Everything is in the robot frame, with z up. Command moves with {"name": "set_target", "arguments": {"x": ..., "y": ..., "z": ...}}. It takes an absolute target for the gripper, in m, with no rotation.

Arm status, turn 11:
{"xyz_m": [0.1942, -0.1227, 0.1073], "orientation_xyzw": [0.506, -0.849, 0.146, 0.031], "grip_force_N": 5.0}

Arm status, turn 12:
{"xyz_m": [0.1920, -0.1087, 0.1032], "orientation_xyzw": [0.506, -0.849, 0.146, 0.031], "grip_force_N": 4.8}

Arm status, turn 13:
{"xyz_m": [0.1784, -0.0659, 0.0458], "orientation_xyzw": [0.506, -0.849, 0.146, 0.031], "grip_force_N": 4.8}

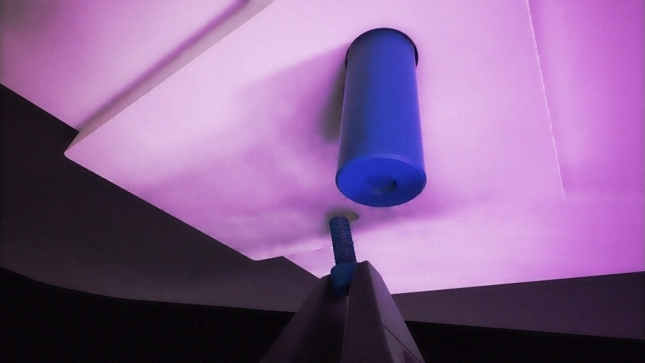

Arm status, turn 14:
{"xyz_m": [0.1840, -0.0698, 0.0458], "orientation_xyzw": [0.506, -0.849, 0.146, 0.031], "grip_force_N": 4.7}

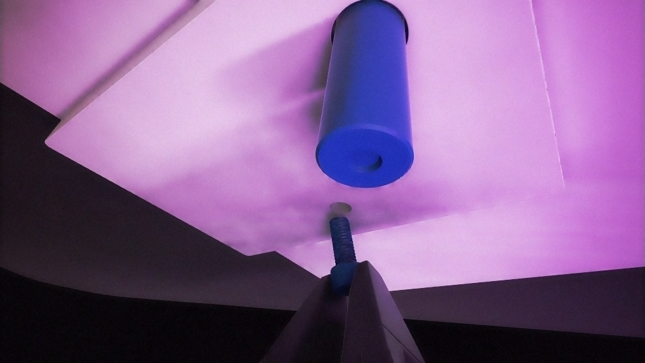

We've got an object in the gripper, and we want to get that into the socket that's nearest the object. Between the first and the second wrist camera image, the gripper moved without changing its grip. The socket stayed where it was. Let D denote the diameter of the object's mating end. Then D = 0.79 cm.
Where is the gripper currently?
[0.1840, -0.0698, 0.0458]
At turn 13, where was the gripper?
[0.1784, -0.0659, 0.0458]
